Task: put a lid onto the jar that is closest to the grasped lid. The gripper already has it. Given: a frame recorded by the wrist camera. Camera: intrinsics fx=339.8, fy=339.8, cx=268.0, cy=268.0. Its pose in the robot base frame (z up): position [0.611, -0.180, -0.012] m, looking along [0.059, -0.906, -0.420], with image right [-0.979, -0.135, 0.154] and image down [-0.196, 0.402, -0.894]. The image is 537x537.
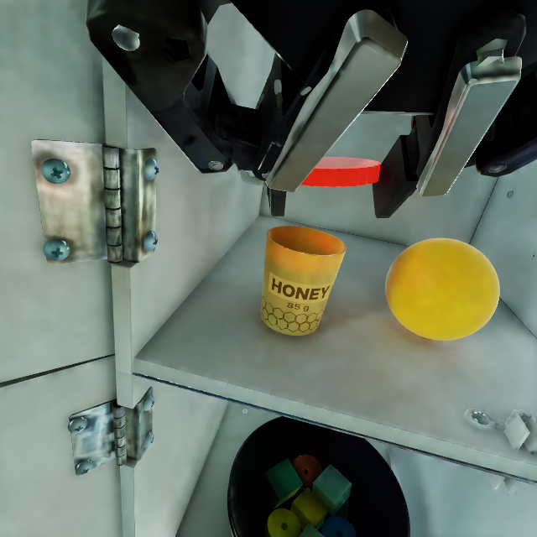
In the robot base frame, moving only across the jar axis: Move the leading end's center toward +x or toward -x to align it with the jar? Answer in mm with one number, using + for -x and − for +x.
-3.8
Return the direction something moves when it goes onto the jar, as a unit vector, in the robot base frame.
[0.00, 0.00, -1.00]
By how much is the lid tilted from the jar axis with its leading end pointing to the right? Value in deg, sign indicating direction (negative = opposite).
+9
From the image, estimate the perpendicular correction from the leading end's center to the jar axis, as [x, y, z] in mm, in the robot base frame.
[3.8, -3.9, 0.0]
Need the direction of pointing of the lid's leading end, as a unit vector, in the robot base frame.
[-0.16, 0.00, -0.99]
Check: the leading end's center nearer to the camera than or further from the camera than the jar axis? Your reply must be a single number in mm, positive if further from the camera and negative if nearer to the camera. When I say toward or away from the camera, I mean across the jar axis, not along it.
-3.7
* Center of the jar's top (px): (306, 239)
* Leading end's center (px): (327, 177)
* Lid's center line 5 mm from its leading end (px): (328, 167)
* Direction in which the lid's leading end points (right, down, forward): [0.01, 0.91, 0.41]
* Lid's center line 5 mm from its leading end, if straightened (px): (329, 167)
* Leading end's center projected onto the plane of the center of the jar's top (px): (312, 242)
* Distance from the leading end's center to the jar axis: 5.4 mm
